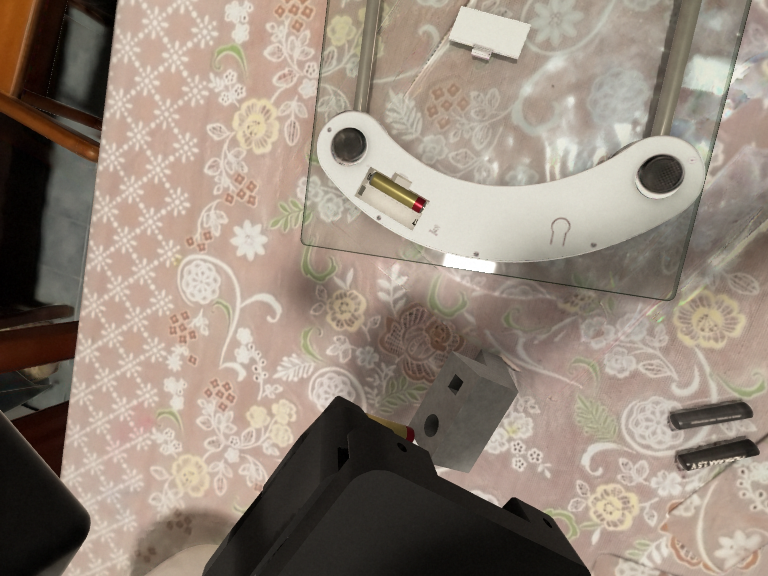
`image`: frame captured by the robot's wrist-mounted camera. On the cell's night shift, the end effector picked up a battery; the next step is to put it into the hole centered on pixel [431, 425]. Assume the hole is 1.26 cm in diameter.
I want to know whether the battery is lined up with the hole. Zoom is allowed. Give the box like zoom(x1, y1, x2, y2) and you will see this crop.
zoom(360, 400, 460, 500)
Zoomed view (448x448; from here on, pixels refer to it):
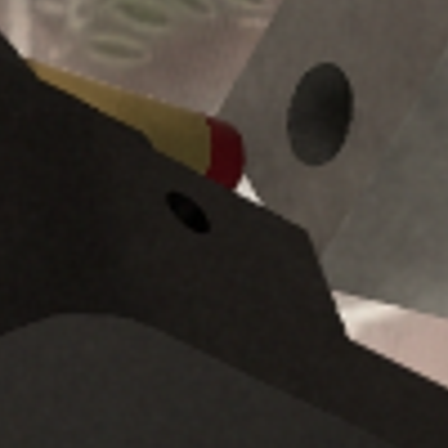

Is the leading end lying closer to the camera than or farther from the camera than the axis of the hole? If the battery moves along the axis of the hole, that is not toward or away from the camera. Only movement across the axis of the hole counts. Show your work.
Leading end at (225, 165), hole at (319, 114)
Gap along the axis ≈ 8.3 mm
Pushed straight in, it lands at (276, 180)
Its miss has a component of 28.1 px farther from the camera
Scale that way ≈ 5.03 px/mm
Offset = 28.1 / 5.03 = 5.6 mm
Answer: Farther

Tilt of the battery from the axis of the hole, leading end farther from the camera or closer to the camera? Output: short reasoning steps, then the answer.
Leading end at (225, 165)
10 mm back along its center line: (169, 149)
If it were straight, that would be at (162, 147)
The difference has a component of 6.5 px closer to the camera
At about 4.67 px/mm, that's 6.5 / 4.67 = 1.4 mm
Its rear end leans asin(1.4 / 10) = 8° that way, so its leading end points farther from the camera
Answer: Farther
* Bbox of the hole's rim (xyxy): [286, 62, 353, 167]
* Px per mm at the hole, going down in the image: 8.3
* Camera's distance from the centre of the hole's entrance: 21.5 cm
